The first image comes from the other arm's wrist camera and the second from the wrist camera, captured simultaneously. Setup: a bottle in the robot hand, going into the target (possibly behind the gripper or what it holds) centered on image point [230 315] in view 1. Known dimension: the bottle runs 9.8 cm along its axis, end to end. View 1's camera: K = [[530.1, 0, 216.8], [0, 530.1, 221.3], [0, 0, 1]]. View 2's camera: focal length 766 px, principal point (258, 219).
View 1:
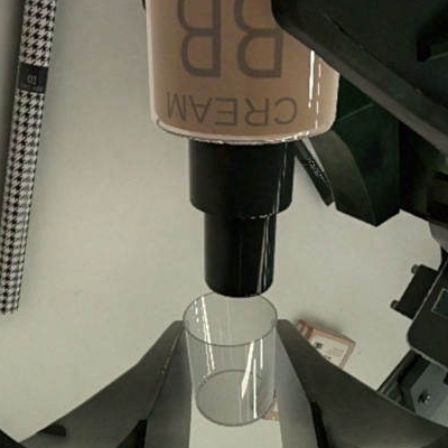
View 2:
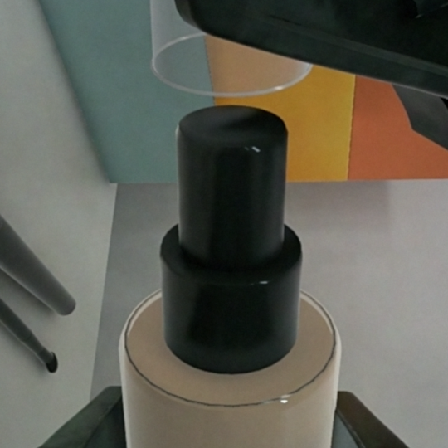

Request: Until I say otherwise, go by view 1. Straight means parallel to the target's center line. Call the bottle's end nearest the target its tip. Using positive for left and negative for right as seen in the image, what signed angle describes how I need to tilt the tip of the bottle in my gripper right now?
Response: -3°

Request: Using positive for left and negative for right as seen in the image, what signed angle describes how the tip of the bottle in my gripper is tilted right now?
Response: 3°

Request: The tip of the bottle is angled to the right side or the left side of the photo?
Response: It is angled to the left side.

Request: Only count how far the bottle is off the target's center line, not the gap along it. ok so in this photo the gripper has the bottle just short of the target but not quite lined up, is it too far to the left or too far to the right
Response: too far to the right

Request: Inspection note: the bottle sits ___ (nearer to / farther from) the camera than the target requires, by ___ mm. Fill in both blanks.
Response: Farther from, 1.7 mm

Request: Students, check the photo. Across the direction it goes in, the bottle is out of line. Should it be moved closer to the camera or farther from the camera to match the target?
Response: Closer

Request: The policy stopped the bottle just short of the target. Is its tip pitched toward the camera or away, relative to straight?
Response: Its tip is pitched toward the camera.
